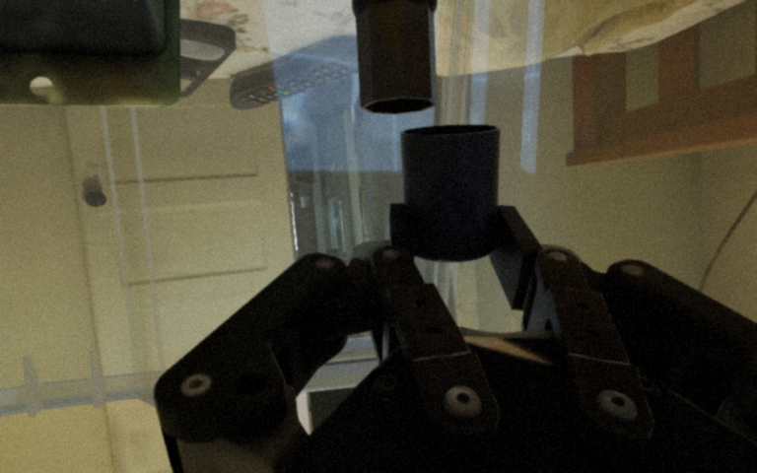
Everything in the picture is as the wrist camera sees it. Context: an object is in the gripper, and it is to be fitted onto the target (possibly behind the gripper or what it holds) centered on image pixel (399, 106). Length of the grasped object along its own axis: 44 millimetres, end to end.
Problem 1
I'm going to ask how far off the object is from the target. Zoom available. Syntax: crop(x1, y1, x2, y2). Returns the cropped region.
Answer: crop(270, 30, 600, 360)
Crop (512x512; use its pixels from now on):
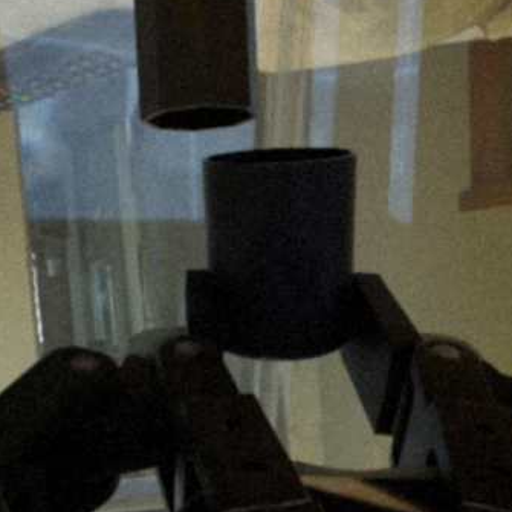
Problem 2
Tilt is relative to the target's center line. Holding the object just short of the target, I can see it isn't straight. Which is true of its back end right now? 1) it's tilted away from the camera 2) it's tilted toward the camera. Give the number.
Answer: 1
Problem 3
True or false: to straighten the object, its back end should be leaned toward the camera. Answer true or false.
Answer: true
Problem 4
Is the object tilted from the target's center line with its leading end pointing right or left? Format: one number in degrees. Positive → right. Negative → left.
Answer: +1
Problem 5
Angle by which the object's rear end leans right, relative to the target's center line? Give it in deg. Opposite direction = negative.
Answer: -1
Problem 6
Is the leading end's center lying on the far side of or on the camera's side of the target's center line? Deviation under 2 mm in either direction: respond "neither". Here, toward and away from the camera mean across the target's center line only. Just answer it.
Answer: camera's side
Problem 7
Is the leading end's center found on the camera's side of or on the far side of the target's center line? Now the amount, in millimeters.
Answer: camera's side, 10.5 mm
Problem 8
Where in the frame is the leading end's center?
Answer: (278, 155)
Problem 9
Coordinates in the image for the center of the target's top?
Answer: (200, 119)
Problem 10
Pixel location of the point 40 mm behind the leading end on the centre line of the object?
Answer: (279, 323)
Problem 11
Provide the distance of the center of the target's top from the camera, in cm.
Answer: 17.7 cm
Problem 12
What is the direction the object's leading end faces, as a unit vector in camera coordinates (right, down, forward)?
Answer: [-0.06, -0.95, -0.32]
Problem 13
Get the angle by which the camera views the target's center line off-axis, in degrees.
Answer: 78 deg
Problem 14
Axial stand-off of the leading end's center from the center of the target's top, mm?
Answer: 11.5 mm
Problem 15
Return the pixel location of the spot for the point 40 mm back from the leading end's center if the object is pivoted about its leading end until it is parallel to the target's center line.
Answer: (285, 331)
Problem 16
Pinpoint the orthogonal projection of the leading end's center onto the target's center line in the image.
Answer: (202, 167)
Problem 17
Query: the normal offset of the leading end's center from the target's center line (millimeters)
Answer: 20.5 mm
